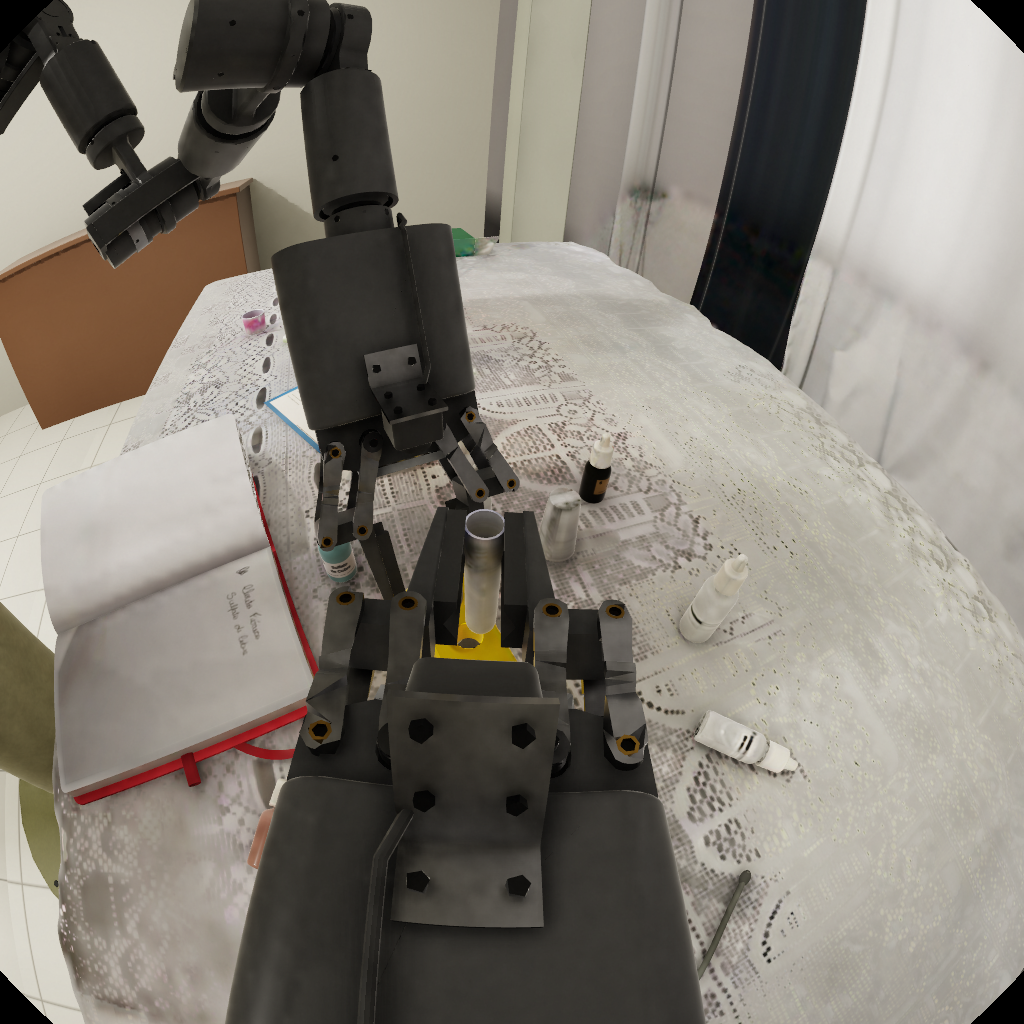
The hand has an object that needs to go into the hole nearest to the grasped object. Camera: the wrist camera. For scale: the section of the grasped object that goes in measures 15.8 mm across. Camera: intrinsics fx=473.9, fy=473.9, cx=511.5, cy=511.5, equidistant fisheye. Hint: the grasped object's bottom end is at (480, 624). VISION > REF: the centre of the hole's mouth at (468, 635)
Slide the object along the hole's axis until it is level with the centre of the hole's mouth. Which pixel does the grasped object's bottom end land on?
(479, 641)
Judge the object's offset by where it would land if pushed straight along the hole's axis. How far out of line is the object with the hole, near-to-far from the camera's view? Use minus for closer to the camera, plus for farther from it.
-3.5 mm
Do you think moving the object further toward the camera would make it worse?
Yes
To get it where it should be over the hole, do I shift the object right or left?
left
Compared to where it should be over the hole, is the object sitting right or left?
right
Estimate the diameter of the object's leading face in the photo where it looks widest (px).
25 px
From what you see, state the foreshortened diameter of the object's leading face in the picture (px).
21 px
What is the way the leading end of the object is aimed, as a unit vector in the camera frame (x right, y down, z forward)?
[-0.08, 0.71, 0.70]
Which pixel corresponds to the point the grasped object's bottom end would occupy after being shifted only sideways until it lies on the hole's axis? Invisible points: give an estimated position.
(468, 618)
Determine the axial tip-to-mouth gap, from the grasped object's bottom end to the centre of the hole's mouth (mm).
18.4 mm
